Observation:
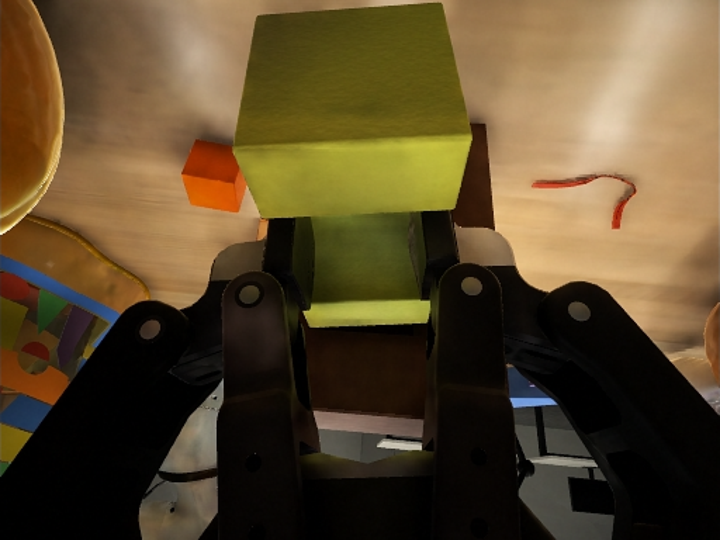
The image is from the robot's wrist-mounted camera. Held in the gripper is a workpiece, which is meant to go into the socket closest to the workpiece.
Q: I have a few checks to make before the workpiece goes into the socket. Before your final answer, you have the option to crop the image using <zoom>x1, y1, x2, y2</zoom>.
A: <zoom>130, 0, 550, 420</zoom>
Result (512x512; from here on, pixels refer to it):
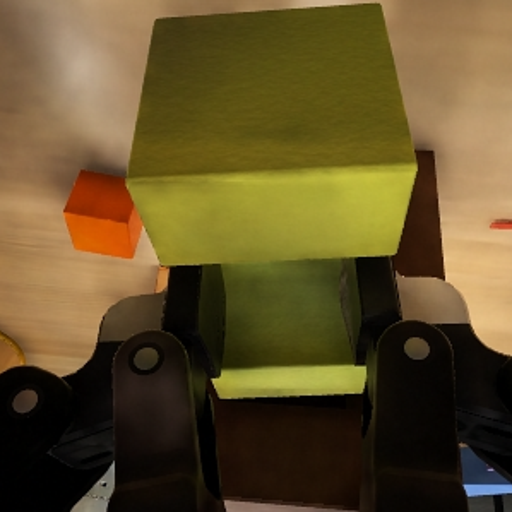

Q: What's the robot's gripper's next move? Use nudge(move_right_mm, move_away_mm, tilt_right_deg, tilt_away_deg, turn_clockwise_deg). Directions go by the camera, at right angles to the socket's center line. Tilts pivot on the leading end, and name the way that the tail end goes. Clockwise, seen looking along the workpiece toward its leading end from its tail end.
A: nudge(0.0, 2.1, 0, 0, 6)

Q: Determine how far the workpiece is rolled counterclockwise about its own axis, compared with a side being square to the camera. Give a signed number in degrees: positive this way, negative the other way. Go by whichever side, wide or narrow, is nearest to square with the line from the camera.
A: -3

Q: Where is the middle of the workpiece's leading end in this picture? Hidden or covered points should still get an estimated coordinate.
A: (288, 333)

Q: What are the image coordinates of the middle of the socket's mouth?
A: (289, 342)

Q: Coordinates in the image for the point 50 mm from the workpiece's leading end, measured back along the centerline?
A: (276, 205)

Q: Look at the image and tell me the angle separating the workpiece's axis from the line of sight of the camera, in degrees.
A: 29°

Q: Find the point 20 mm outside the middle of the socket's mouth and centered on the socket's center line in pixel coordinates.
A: (287, 307)

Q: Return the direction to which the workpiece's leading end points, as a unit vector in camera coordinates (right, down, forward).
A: [0.06, 0.49, 0.87]

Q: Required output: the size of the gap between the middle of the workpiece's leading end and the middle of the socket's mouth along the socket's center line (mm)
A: 9.8 mm

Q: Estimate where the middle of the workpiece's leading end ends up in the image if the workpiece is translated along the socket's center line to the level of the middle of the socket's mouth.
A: (290, 349)
